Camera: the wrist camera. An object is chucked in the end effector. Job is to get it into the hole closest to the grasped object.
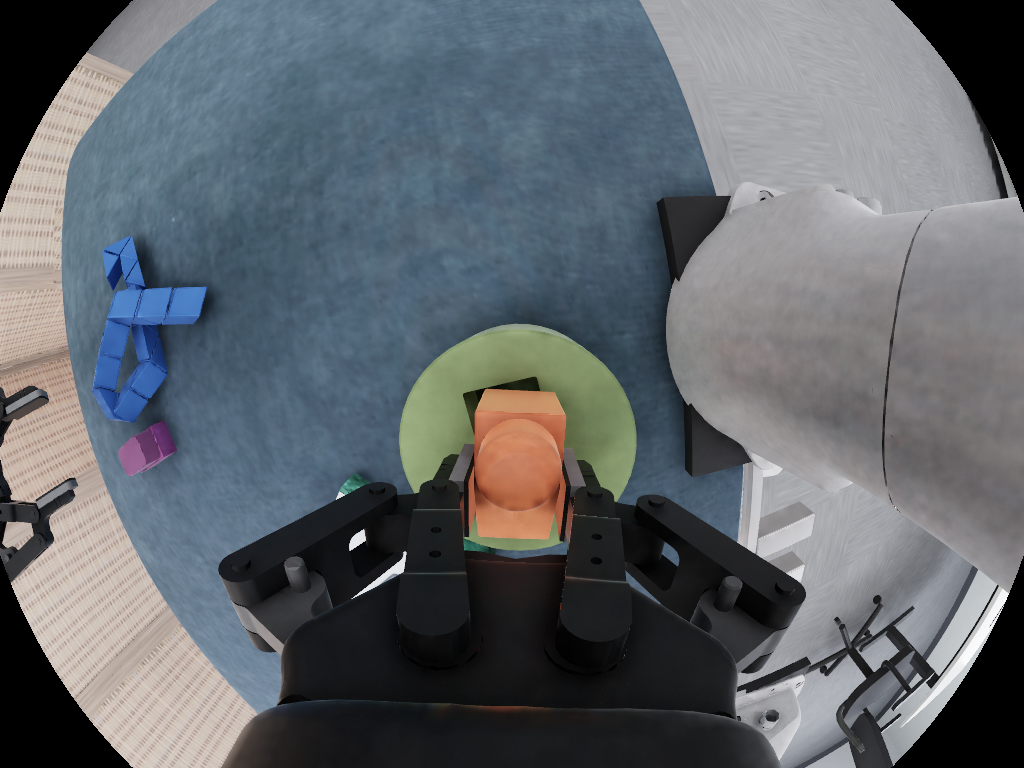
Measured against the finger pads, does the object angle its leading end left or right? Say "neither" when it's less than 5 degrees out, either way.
neither
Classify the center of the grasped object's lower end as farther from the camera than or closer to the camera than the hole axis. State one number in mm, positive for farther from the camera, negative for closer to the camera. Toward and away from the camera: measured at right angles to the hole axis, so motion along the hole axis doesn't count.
+2.0
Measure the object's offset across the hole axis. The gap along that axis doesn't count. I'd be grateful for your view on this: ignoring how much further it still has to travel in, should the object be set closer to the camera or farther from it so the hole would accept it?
closer
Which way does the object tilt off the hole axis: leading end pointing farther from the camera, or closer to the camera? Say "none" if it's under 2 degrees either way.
none
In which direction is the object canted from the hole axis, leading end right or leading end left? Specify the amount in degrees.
0 degrees
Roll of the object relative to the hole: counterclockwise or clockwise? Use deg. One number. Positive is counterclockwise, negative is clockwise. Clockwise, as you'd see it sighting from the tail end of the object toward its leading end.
-16
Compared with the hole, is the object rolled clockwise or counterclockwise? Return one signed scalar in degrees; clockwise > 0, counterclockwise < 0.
+16
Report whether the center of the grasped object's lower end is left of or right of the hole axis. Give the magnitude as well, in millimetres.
right, 0.4 mm
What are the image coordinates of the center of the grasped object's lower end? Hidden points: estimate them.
(517, 458)
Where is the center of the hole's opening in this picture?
(516, 453)
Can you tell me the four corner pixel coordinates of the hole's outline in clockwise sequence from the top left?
(462, 393), (536, 375), (566, 505), (499, 519)
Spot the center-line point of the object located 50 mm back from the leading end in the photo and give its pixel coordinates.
(514, 514)
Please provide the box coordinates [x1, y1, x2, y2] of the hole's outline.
[462, 375, 566, 519]
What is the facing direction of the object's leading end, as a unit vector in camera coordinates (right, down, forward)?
[0.03, -0.19, 0.98]
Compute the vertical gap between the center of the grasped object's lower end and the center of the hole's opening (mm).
1.4 mm
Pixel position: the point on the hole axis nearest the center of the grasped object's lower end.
(516, 454)
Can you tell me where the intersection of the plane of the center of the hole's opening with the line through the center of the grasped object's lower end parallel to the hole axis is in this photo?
(517, 457)
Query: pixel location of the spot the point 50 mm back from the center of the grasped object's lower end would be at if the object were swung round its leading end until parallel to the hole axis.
(513, 516)
